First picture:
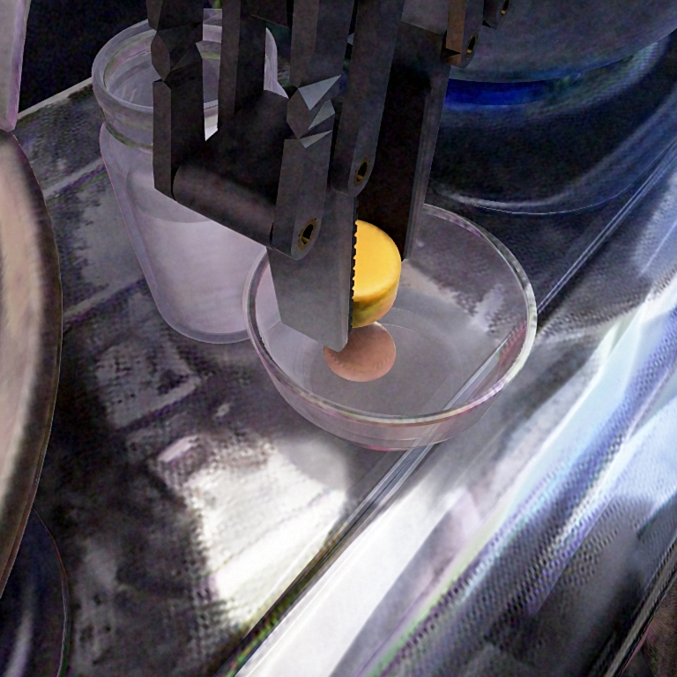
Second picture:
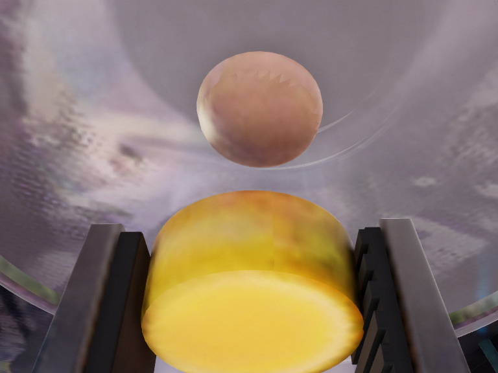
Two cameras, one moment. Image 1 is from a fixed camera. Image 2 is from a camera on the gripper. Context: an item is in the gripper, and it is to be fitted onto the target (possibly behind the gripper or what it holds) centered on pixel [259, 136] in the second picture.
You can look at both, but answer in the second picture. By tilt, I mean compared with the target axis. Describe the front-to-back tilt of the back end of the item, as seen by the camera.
Leaning toward the camera

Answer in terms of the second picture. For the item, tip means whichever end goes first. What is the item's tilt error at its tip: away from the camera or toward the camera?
The tip is off by 6° away from the camera.

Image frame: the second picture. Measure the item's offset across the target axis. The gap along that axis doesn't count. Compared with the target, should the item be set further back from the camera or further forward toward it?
Further forward
